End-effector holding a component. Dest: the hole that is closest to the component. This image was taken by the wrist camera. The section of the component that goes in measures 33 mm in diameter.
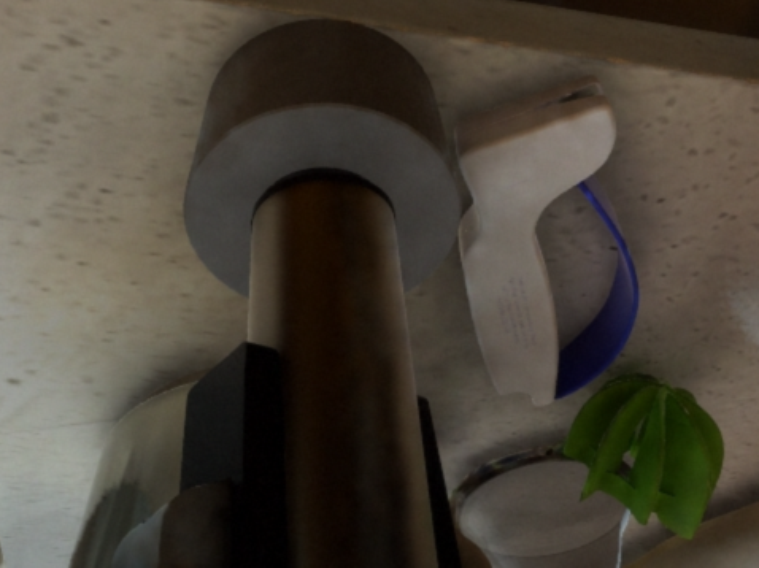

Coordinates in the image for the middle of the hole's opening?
(323, 223)
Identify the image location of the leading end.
(323, 220)
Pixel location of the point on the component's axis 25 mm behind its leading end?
(327, 316)
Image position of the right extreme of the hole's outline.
(392, 222)
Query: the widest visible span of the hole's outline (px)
138
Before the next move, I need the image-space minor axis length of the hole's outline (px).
105
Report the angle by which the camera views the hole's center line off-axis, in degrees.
41
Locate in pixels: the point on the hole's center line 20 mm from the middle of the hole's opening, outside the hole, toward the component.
(323, 277)
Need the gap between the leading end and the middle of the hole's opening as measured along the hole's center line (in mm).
19.2
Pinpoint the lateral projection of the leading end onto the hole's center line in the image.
(323, 275)
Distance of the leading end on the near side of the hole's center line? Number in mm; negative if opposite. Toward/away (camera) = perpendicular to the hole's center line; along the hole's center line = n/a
17.6
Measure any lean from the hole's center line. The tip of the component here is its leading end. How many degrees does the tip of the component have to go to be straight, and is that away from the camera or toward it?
11°, away from the camera
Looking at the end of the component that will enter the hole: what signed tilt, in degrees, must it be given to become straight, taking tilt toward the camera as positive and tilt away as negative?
-11°
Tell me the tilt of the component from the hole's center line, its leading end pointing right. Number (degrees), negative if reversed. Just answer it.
-1
